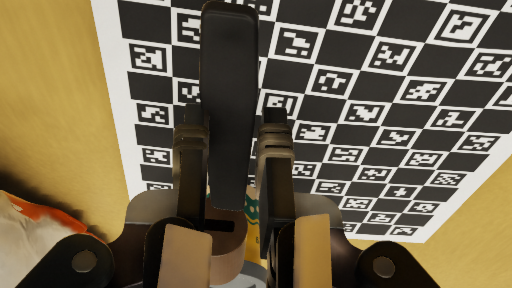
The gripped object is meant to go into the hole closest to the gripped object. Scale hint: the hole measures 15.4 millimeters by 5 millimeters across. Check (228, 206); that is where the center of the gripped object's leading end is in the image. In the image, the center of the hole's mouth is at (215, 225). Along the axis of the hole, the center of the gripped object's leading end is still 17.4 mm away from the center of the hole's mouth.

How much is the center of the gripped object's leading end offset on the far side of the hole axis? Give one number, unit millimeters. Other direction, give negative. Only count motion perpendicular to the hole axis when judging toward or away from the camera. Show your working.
Leading end at (228, 206), hole at (215, 225)
Gap along the axis ≈ 17.4 mm
Pushed straight in, it lands at (227, 223)
Its miss has a component of 1.4 px away from the camera
Scale that way ≈ 2.28 px/mm
Offset = 1.4 / 2.28 = 0.6 mm
So: 0.6
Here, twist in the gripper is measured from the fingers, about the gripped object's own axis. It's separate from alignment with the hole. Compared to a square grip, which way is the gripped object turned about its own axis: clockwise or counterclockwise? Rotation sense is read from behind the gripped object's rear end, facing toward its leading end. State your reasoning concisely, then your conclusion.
Across its leading end, its midline runs from (213, 204) to (243, 208)
Square in the fingers, that would run from (213, 206) to (243, 206)
So it's rolled about 7° clockwise
So: clockwise
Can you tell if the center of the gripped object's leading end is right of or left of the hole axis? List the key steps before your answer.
Leading end at (228, 206), hole at (215, 225)
Gap along the axis ≈ 17.4 mm
Pushed straight in, it lands at (227, 223)
Its miss has a component of 11.9 px right
Scale that way ≈ 2.44 px/mm
Offset = 11.9 / 2.44 = 4.9 mm
So: right
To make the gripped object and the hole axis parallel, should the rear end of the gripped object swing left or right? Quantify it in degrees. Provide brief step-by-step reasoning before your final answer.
Leading end at (228, 206)
50 mm back along its center line: (229, 137)
If it were straight, that would be at (230, 138)
The difference has a component of 1.1 px left
At about 3.3 px/mm, that's 1.1 / 3.3 = 0.3 mm
Its rear end leans asin(0.3 / 50) = 0° that way
So: 0°
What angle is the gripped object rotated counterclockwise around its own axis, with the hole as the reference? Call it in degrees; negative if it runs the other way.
-2
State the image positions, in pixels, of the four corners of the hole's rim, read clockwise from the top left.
(197, 217), (235, 221), (234, 232), (196, 229)
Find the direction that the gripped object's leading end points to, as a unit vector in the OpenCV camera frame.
[-0.05, 0.52, 0.86]
